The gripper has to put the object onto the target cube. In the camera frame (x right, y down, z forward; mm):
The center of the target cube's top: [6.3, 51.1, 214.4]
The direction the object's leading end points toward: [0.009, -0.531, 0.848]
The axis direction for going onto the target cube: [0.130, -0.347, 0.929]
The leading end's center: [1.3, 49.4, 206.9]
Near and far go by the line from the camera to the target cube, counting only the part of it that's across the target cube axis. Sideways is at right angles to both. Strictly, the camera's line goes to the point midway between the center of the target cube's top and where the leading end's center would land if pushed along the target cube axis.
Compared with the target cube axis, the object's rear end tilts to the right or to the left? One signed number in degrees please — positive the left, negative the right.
-9
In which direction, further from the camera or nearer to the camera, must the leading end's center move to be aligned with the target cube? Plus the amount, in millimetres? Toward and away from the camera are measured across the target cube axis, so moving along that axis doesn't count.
3 mm further
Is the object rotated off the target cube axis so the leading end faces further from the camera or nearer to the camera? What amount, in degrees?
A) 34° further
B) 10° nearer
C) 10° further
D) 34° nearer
B
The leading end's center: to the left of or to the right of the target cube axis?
Left
